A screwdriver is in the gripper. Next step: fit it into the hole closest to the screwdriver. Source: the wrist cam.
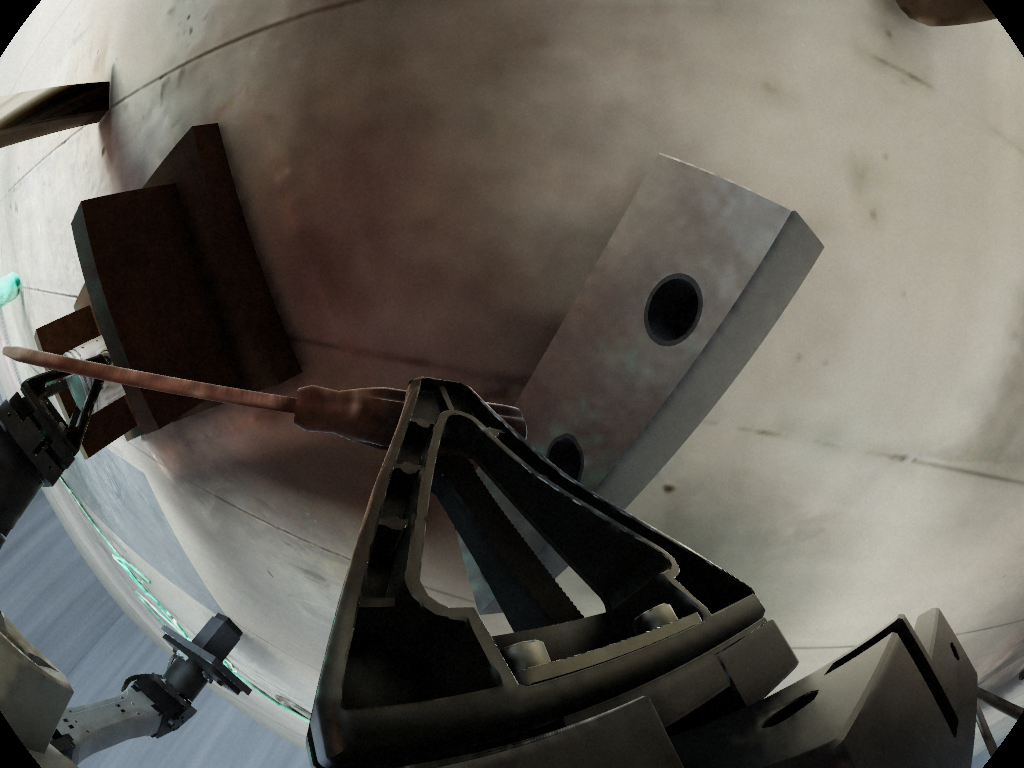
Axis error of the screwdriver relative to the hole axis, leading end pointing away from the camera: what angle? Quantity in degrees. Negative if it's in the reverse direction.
-1
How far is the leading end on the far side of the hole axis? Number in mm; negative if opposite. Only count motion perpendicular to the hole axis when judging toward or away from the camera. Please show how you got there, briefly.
Leading end at [517, 434], hole at [562, 465]
Gap along the axis ≈ 14.2 mm
Pushed straight in, it lands at [561, 440]
Its miss has a component of 4.0 px farther from the camera
Scale that way ≈ 2.22 px/mm
Offset = 4.0 / 2.22 = 1.8 mm
Answer: 1.8
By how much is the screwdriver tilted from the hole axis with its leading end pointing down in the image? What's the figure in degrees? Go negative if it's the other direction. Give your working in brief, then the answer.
Leading end at [517, 434]
50 mm back along its center line: [318, 409]
If it were straight, that would be at [318, 406]
The difference has a component of 3.3 px down in the image
At about 4.66 px/mm, that's 3.3 / 4.66 = 0.7 mm
Its tail end leans asin(0.7 / 50) = 1° that way, so its leading end points up in the image
Answer: -1
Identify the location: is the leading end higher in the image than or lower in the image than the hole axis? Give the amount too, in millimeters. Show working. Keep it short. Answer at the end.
Leading end at [517, 434], hole at [562, 465]
Gap along the axis ≈ 14.2 mm
Pushed straight in, it lands at [561, 440]
Its miss has a component of 25.0 px up in the image
Scale that way ≈ 3.64 px/mm
Offset = 25.0 / 3.64 = 6.9 mm
Answer: Higher, 6.9 mm
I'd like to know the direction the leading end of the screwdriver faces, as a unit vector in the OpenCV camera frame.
[0.86, 0.15, 0.48]
